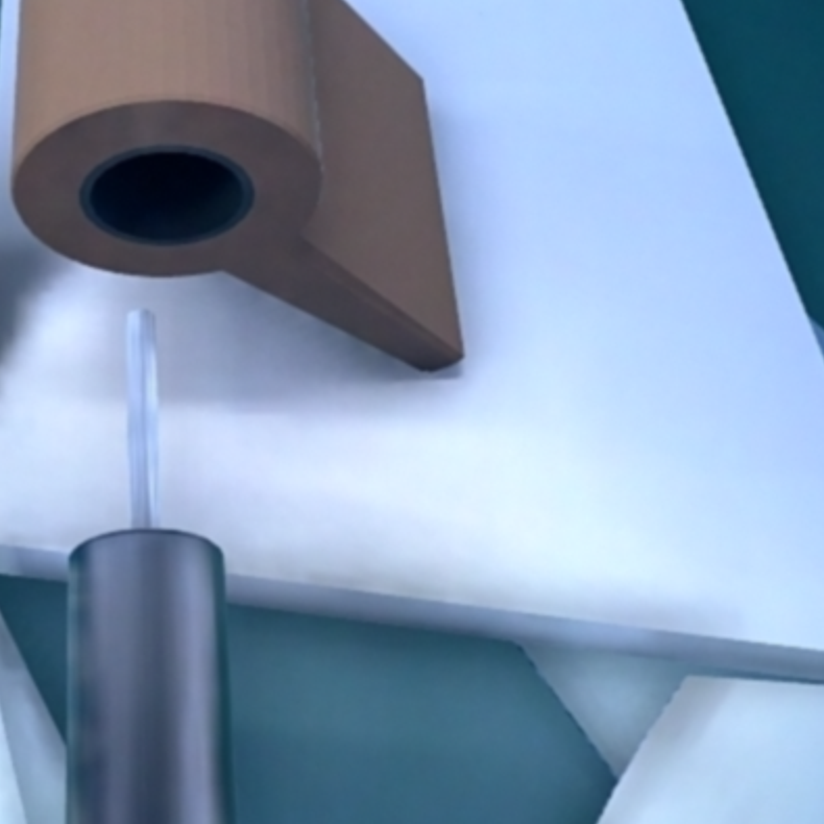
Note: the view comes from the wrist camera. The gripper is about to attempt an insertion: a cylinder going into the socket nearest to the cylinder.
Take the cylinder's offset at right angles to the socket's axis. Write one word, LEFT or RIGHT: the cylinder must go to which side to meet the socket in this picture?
RIGHT

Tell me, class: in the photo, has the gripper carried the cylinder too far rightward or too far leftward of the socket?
It has carried it too far leftward.

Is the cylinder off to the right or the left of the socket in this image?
The left

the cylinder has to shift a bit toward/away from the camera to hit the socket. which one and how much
toward, 4.9 mm

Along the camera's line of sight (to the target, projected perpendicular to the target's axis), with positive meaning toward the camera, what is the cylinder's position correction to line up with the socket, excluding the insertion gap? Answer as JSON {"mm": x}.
{"mm": 4.9}

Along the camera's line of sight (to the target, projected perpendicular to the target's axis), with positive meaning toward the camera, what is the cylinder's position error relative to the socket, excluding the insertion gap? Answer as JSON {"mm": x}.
{"mm": -4.9}

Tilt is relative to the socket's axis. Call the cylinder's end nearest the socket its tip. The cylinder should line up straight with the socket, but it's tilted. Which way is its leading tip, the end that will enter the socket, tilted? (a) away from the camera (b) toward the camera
a

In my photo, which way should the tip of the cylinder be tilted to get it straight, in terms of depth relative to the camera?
Toward the camera

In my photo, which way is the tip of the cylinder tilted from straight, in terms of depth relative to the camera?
Away from the camera
